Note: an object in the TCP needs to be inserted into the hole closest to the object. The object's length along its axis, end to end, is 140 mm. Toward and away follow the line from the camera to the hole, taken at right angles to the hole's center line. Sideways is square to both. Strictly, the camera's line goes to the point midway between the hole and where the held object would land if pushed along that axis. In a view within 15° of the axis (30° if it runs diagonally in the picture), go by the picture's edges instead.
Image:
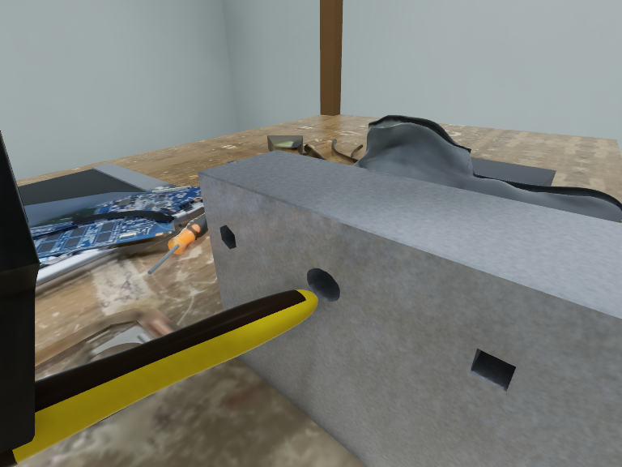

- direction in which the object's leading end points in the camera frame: [0.73, -0.18, 0.66]
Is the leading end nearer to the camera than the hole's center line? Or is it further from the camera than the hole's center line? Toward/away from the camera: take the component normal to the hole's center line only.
further
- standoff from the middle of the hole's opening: 0.003 m
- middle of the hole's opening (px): [322, 285]
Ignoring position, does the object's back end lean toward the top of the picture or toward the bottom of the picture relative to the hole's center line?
up
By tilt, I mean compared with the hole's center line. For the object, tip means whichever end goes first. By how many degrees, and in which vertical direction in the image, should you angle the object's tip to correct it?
11° up
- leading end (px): [313, 297]
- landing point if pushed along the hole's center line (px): [320, 291]
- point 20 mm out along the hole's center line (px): [271, 323]
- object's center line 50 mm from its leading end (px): [117, 380]
